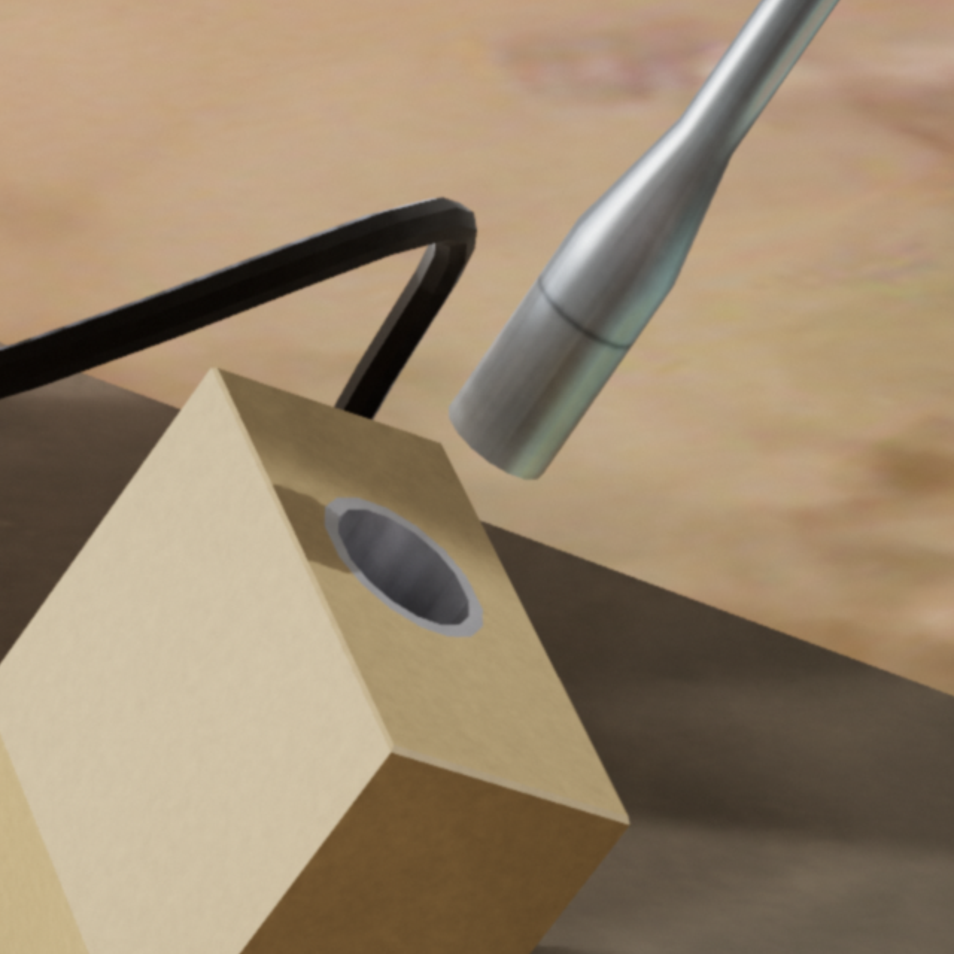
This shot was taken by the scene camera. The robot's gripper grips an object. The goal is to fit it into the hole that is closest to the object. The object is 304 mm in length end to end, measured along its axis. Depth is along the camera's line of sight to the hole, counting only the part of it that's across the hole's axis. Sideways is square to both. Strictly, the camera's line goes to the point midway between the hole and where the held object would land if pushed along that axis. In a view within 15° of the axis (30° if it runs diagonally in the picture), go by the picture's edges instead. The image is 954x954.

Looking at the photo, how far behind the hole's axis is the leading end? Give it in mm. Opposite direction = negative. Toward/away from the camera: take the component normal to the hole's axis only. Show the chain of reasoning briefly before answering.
Leading end at [494, 442], hole at [403, 566]
Gap along the axis ≈ 19.5 mm
Pushed straight in, it lands at [408, 558]
Its miss has a component of 9.9 px away from the viewer
Scale that way ≈ 3.4 px/mm
Offset = 9.9 / 3.4 = 2.9 mm
Answer: 2.9

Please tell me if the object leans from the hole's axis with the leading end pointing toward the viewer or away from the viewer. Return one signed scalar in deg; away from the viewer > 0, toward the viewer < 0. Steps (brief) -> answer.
If it were straight, the object would be seen about 66° from end-on
It's seen about 70° from end-on
Its back end leans 70 - 66 = 4° away from the viewer, so its leading end points toward the viewer
Answer: -4

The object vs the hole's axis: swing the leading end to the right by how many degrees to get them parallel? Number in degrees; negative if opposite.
-3
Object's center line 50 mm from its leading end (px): [711, 116]
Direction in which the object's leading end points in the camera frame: [-0.50, 0.79, 0.37]
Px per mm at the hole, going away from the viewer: 3.4
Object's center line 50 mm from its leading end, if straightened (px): [723, 133]
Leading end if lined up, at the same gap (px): [489, 450]
